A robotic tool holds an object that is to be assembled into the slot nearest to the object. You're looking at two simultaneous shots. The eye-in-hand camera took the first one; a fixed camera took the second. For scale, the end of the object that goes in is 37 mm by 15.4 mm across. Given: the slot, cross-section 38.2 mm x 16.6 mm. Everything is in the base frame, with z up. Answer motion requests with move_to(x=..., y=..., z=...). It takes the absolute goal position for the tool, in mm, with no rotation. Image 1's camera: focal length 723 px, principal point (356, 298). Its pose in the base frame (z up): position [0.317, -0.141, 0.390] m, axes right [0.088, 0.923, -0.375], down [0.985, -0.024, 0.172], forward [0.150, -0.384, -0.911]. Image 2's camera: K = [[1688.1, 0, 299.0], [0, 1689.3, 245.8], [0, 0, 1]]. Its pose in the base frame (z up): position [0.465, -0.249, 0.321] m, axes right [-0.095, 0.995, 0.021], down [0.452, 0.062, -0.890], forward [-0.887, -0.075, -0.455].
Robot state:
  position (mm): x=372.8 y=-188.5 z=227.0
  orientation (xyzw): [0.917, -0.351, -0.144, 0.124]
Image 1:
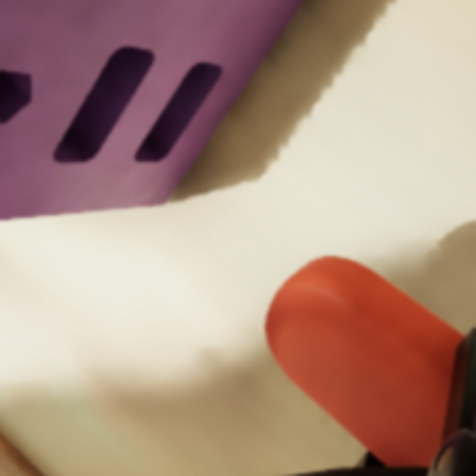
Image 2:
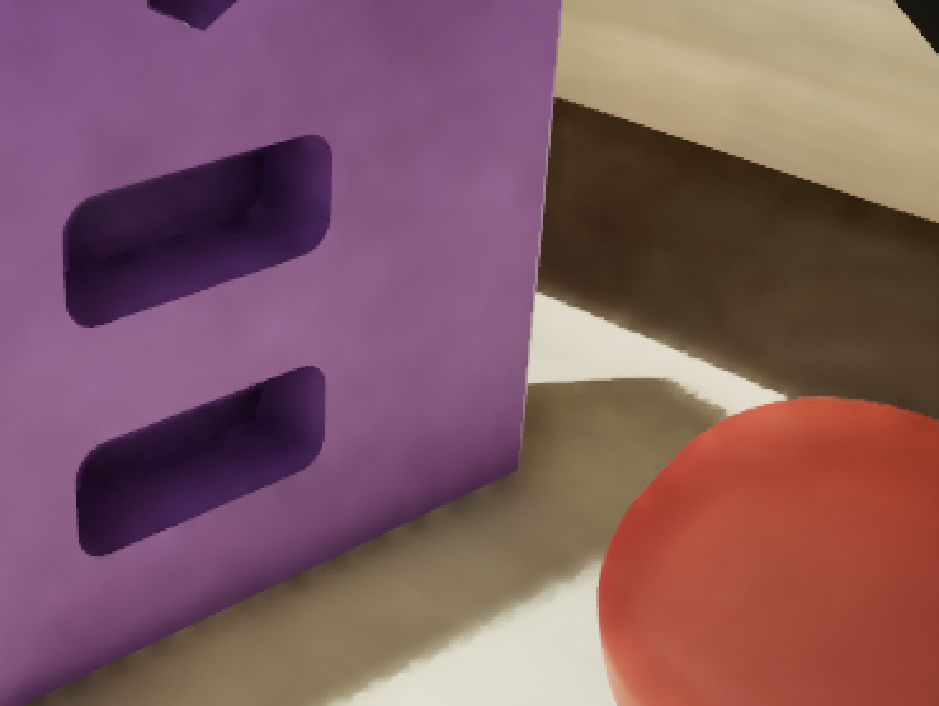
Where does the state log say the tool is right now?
x=372.8 y=-188.5 z=227.0
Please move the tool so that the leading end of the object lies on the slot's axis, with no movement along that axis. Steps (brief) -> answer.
Now at x=372.8 y=-188.5 z=227.0
Move by x=0.3 y=-0.3 z=0.1
x: 372.8 + 0.3 = 373.1
y: -188.5 - 0.3 = -188.8
z: 227.0 + 0.1 = 227.1
Answer: move_to(x=373.1, y=-188.8, z=227.1)
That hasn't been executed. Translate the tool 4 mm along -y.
move_to(x=372.8, y=-192.5, z=227.0)
